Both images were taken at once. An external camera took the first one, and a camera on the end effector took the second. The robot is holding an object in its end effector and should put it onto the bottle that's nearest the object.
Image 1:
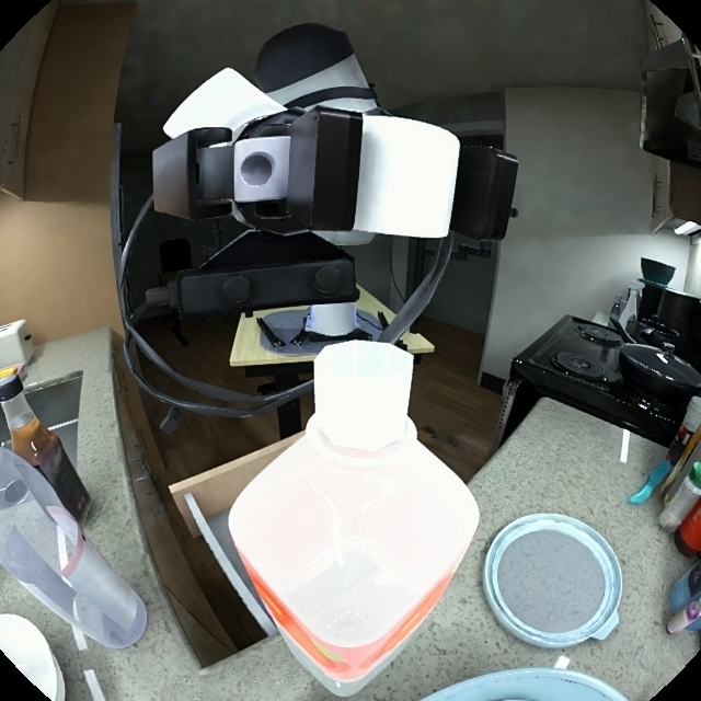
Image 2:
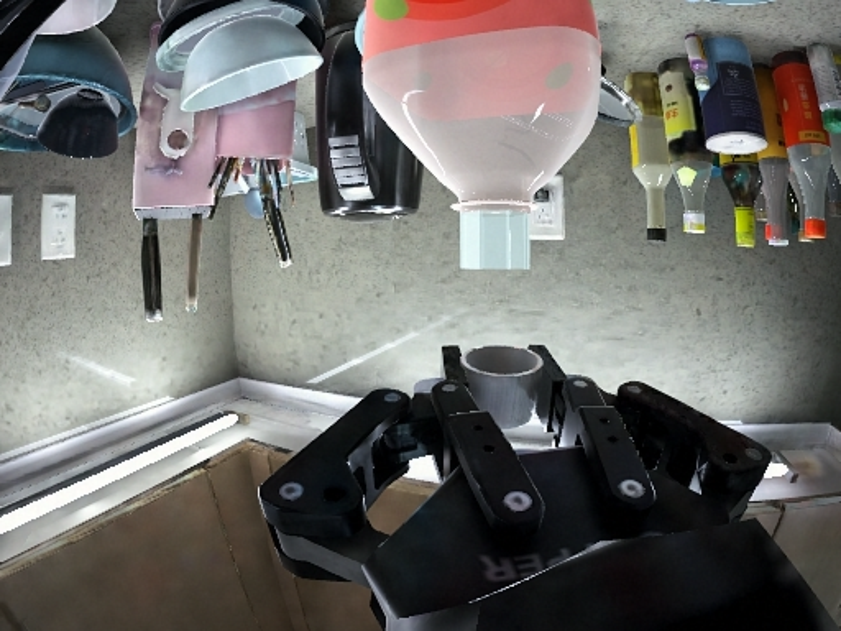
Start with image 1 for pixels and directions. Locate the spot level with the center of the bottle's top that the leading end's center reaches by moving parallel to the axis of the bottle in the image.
(374, 355)
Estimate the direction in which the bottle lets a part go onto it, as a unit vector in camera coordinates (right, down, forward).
[-0.03, 0.92, 0.38]
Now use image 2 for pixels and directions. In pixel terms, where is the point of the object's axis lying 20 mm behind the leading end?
(498, 404)
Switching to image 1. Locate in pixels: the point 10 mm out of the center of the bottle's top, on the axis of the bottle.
(367, 322)
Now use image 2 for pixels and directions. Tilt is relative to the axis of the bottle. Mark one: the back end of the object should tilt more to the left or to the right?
right
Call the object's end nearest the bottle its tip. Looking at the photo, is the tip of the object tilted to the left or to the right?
To the right.
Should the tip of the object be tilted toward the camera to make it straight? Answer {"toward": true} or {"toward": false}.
{"toward": false}
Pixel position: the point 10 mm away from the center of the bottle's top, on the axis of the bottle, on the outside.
(494, 295)
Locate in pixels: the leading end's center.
(501, 358)
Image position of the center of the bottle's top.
(494, 268)
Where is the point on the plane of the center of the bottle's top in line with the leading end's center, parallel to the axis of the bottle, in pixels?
(503, 268)
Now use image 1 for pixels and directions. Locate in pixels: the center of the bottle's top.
(365, 358)
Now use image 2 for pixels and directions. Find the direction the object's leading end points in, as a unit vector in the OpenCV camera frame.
[-0.01, -0.96, -0.29]
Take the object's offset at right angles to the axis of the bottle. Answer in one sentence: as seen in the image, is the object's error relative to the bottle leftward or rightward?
Its error is rightward.
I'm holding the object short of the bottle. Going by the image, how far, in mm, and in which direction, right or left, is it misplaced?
3.3 mm, right
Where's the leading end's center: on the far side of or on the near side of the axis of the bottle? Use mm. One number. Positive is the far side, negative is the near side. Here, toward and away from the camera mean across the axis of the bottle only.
-0.4
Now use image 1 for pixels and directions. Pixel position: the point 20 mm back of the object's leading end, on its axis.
(389, 144)
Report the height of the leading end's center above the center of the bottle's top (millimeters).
34.2 mm
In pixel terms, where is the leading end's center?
(381, 225)
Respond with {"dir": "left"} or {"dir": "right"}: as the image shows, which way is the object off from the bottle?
{"dir": "right"}
